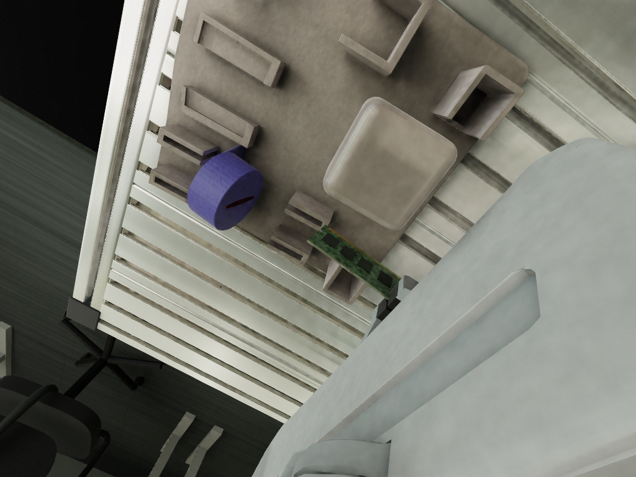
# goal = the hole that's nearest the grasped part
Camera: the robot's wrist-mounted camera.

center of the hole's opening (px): [240, 201]
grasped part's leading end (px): [316, 232]
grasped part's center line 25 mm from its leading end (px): [348, 255]
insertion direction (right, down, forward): [-0.81, -0.57, 0.12]
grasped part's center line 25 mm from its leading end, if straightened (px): [348, 254]
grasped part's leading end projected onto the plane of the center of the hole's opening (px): [241, 179]
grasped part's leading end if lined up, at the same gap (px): [308, 250]

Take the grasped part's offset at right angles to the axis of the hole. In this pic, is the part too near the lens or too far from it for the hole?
Too near

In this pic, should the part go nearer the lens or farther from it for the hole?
Farther
